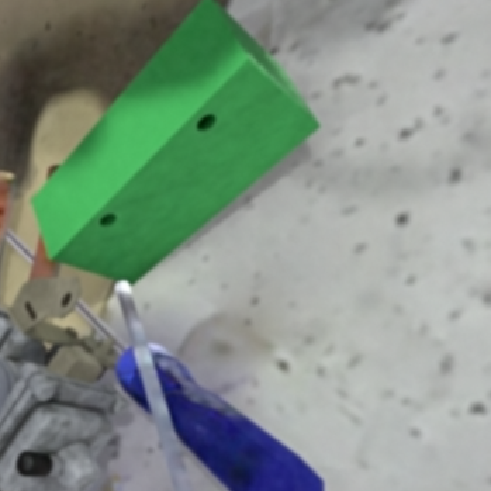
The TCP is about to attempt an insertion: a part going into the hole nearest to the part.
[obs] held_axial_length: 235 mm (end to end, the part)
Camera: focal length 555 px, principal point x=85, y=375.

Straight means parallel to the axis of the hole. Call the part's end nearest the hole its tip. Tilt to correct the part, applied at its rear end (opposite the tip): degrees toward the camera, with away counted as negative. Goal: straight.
-8.6°

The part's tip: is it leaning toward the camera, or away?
away

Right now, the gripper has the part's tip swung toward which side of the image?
Right

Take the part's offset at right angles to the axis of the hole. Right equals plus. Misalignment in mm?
-4.1 mm

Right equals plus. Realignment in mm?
4.1 mm

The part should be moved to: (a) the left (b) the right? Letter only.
b

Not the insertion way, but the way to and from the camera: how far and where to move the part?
8.0 mm closer to the camera

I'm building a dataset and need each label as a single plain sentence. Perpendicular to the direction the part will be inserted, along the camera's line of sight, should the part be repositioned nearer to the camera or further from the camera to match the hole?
It should be repositioned nearer to the camera.
